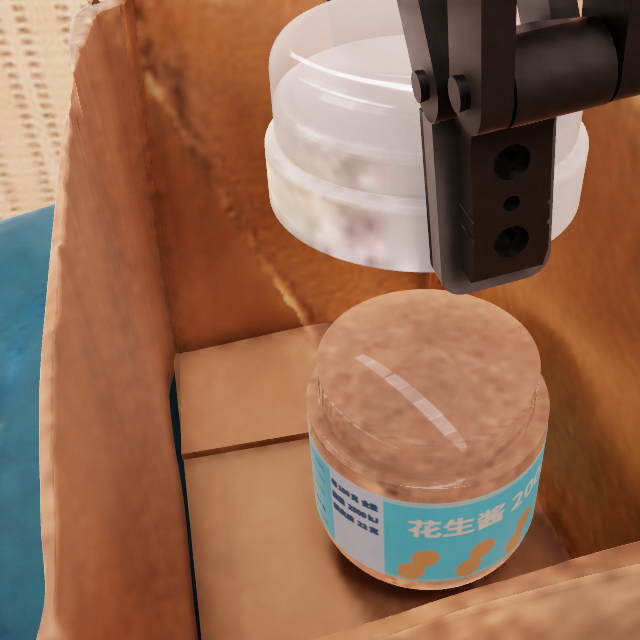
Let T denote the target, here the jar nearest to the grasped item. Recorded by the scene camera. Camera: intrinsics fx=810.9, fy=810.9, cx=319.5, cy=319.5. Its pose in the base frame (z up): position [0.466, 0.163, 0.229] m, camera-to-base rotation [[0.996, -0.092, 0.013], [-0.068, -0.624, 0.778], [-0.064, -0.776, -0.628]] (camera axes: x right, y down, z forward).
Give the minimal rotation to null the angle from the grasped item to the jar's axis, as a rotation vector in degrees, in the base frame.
[1, -1, 0]
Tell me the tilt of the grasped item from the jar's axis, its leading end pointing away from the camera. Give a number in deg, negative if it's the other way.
-1
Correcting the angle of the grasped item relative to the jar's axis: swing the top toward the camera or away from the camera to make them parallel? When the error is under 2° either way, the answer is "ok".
ok
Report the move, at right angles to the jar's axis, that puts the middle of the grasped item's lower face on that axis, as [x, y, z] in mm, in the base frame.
[2.4, 0.9, 0.0]
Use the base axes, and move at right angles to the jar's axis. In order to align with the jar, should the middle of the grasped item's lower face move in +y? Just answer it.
yes
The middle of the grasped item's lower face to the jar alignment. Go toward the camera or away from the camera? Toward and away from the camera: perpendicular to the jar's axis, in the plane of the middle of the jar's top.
away
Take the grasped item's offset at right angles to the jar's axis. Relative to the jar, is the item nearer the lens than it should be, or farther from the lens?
Nearer
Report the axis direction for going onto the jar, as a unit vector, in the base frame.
[0.00, 0.00, -1.00]
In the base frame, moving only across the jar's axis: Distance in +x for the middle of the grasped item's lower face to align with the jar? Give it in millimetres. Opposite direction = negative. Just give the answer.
2.4
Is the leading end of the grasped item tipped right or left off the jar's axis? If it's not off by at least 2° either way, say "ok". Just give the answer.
ok
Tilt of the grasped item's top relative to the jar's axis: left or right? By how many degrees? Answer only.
right, 1°
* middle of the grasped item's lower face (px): (421, 185)
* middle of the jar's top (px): (426, 355)
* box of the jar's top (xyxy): [316, 289, 540, 437]
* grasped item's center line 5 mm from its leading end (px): (422, 166)
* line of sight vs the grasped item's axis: 61°
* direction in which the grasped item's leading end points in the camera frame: [0.04, 0.78, 0.62]
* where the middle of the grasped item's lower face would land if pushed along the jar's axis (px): (418, 358)
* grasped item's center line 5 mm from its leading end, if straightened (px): (421, 166)
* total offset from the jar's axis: 2.6 mm
